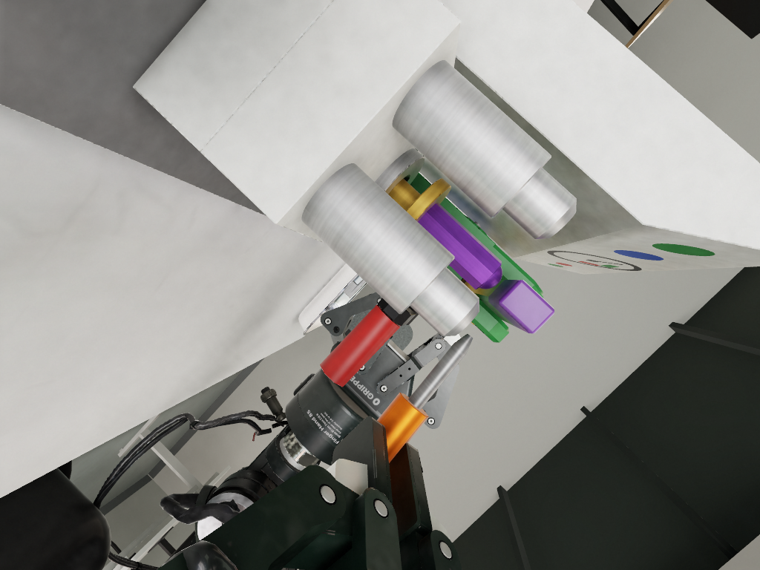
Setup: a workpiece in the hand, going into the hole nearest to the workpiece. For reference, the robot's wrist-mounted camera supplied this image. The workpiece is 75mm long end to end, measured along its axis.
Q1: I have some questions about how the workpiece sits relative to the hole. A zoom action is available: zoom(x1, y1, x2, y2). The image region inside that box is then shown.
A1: zoom(430, 290, 540, 400)
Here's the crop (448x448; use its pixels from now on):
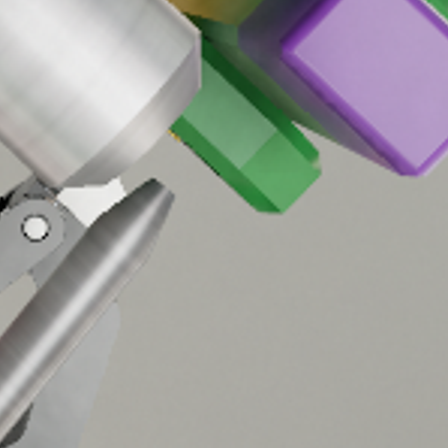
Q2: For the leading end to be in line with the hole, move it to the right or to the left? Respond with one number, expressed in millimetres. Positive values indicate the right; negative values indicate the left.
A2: -3.0
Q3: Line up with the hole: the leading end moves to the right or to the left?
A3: Left
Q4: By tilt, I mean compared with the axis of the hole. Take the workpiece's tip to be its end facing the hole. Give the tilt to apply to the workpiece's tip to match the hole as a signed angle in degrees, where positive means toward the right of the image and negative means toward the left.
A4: +5°
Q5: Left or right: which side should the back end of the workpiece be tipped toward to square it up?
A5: Left
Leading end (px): x=163, y=186
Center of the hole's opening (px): x=172, y=130
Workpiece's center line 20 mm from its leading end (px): x=27, y=355
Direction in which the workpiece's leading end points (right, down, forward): [0.64, -0.77, 0.03]
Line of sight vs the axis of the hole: 89°
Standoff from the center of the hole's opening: 4.4 mm
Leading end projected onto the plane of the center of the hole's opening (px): x=197, y=152
